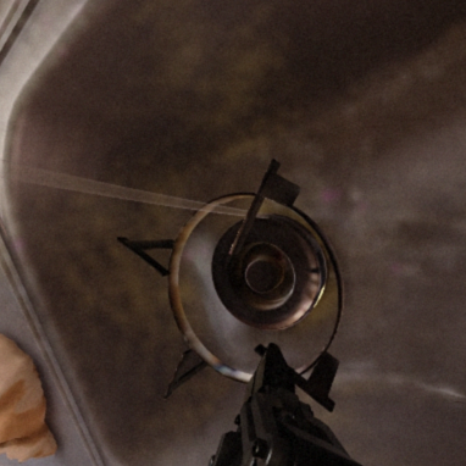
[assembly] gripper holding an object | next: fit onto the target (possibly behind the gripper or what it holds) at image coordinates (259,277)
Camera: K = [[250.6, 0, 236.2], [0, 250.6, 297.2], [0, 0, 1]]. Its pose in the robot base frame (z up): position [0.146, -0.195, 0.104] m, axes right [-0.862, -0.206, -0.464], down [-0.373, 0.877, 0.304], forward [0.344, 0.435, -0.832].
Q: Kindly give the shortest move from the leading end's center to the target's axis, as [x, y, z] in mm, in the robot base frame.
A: [8.8, 1.0, 0.0]

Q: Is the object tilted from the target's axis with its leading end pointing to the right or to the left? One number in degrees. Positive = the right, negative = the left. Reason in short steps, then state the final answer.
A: Leading end at [245, 292]
50 mm back along its center line: [217, 304]
If it were straight, that would be at [219, 309]
The difference has a component of 2.2 px to the left
At about 1.04 px/mm, that's 2.2 / 1.04 = 2.1 mm
Its tail end leans asin(2.1 / 50) = 2° that way, so its leading end points to the right
Answer: 2

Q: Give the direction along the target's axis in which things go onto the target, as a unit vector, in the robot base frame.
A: [0.00, 0.00, -1.00]

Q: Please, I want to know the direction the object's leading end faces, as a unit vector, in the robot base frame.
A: [-0.06, 0.08, -0.99]

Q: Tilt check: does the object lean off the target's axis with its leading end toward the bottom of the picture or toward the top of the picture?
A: Down

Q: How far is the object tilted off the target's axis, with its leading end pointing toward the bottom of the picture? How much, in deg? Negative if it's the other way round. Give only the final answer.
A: 5

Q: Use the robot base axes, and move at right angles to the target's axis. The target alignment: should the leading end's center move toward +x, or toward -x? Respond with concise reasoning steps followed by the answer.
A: Move to the right ≈ -8.8 mm, along [-0.97, -0.23, 0.00]
Move toward the bottom of the picture ≈ -1.1 mm, along [-0.23, 0.97, 0.00]
x: -8.8 × -0.97 + -1.1 × -0.23 = 8.8 mm
Answer: +x
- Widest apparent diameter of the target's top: 93 px
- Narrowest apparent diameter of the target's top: 83 px
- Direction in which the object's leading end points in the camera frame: [0.50, -0.21, 0.84]
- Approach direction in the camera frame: [0.46, -0.30, 0.83]
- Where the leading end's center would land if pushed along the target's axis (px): [266, 279]
